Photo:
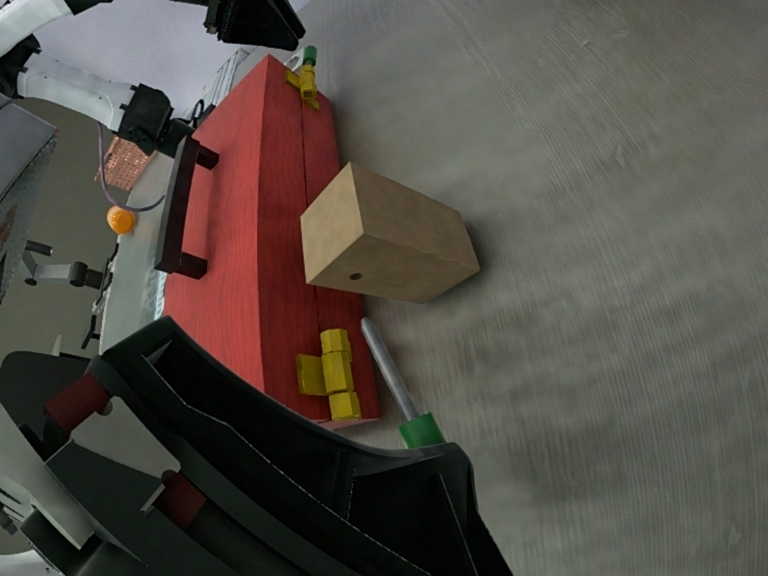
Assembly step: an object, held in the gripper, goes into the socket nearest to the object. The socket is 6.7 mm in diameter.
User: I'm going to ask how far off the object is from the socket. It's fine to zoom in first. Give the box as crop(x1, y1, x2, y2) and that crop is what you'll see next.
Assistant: crop(280, 240, 450, 410)
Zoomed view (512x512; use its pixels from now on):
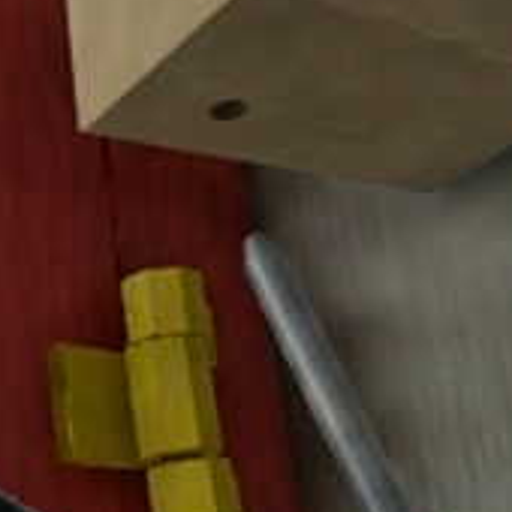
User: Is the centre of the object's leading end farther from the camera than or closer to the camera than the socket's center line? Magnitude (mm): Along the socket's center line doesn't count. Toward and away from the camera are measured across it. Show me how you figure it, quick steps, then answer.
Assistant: Leading end at [252, 237], socket at [229, 110]
Gap along the axis ≈ 23.3 mm
Pushed straight in, it lands at [227, 96]
Its miss has a component of 13.3 px closer to the camera
Scale that way ≈ 3.05 px/mm
Offset = 13.3 / 3.05 = 4.4 mm
=> 4.4 mm closer
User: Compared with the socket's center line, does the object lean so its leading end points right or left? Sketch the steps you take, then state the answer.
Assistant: Leading end at [252, 237]
30 mm back along its center line: [343, 423]
If it were straight, that would be at [290, 441]
The difference has a component of 55.1 px right
At about 7.42 px/mm, that's 55.1 / 7.42 = 7.4 mm
Its back end leans asin(7.4 / 30) = 14° that way, so its leading end points left
=> left
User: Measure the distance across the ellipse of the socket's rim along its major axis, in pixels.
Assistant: 43
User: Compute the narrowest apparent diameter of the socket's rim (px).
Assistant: 20
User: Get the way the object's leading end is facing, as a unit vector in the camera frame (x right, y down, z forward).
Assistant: [-0.42, -0.81, 0.41]
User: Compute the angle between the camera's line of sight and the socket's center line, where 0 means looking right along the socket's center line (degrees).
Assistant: 62
